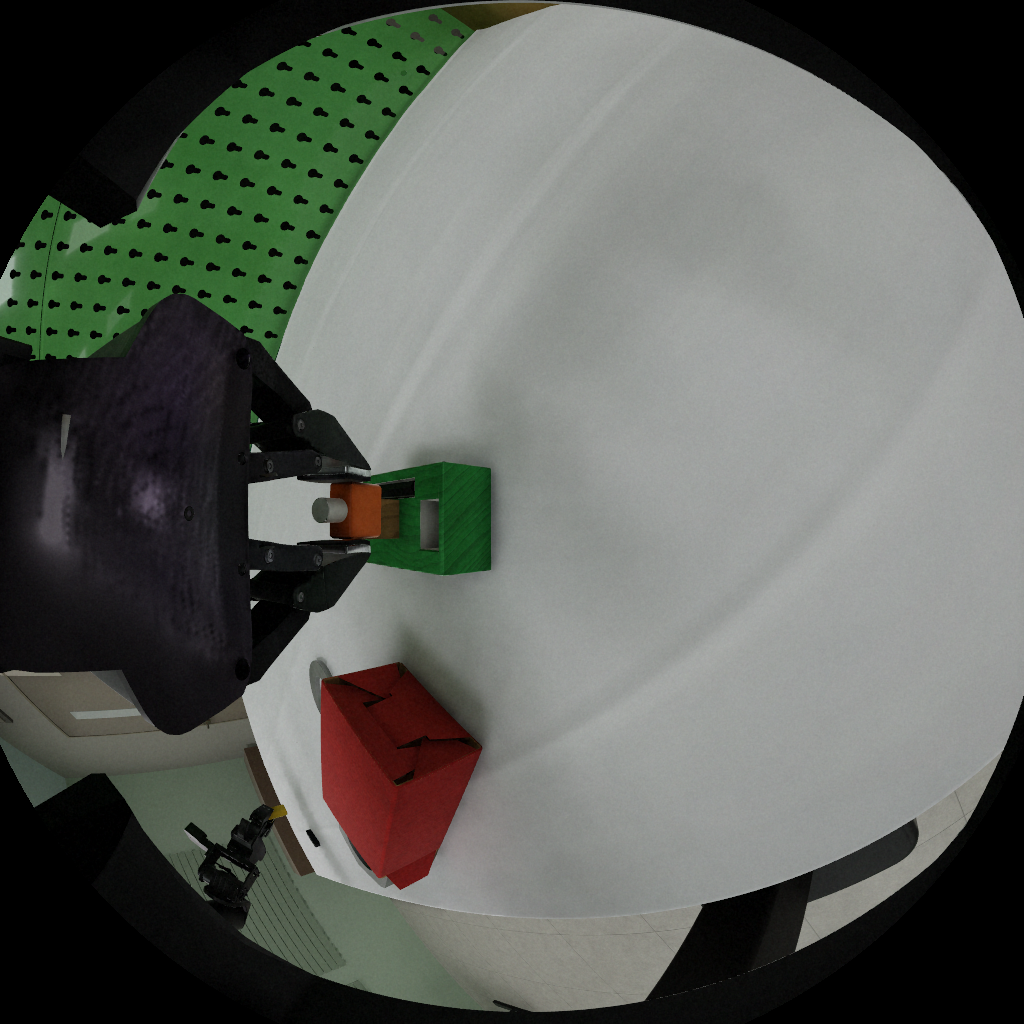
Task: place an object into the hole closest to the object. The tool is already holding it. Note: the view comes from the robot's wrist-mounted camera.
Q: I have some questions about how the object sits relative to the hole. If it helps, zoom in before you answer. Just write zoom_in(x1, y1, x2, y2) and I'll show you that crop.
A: zoom_in(290, 400, 500, 610)
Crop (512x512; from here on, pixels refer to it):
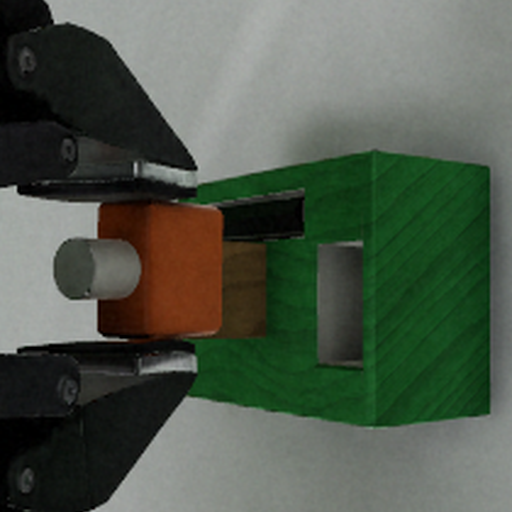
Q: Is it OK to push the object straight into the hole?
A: Not yet. Swing the object's rear end 27 degrees away from the viewer, pivoting on its leading end. Move the object 6.5 mm toward the bottom of the picture and 2.3 mm toward the viewer. Then push it straight in.
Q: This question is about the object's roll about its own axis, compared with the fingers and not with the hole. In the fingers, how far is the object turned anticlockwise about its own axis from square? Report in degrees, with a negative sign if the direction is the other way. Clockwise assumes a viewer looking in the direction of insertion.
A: -1
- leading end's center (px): (197, 270)
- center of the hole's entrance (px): (337, 303)
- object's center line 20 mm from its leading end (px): (133, 269)
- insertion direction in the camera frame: [0.66, 0.02, 0.75]
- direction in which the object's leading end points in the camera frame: [0.24, 0.00, 0.97]
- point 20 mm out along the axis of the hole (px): (256, 304)
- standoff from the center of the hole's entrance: 32.2 mm
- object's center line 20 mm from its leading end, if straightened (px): (103, 267)
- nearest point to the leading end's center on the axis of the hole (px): (203, 304)
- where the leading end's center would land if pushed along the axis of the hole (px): (330, 273)
